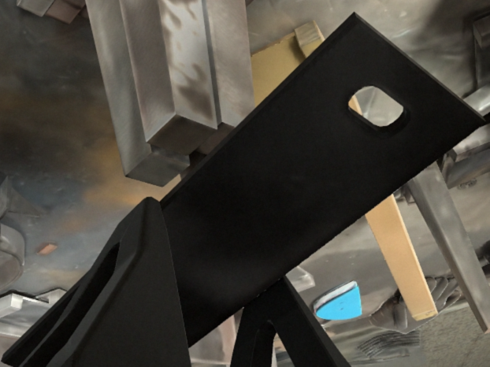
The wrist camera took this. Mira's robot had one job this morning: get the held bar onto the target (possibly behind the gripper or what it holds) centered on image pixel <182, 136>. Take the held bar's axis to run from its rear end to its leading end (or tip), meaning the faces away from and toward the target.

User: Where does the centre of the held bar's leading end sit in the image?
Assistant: [201, 253]

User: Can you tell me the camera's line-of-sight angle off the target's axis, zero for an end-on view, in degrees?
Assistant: 54

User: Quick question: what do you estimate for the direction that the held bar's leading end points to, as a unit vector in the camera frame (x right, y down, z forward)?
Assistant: [-0.02, -0.63, 0.78]

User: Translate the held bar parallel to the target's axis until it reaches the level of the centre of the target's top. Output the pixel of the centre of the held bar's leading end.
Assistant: [183, 142]

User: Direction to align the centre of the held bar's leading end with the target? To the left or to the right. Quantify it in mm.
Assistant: 0 mm

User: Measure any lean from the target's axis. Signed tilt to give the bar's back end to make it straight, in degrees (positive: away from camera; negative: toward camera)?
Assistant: +20°

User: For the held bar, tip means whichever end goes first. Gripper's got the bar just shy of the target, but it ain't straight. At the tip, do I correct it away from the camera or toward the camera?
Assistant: Toward

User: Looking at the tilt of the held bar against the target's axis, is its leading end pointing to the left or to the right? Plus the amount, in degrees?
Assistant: 8 deg right

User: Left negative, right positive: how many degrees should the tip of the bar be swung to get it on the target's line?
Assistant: -8°

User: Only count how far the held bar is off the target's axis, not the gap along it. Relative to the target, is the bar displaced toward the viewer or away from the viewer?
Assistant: Away from the viewer

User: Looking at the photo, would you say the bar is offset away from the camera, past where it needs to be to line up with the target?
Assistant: Yes

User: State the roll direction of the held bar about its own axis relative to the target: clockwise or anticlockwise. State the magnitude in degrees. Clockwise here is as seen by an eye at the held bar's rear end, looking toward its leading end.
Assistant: 1 deg clockwise

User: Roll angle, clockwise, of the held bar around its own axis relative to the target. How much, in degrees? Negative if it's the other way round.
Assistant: 1
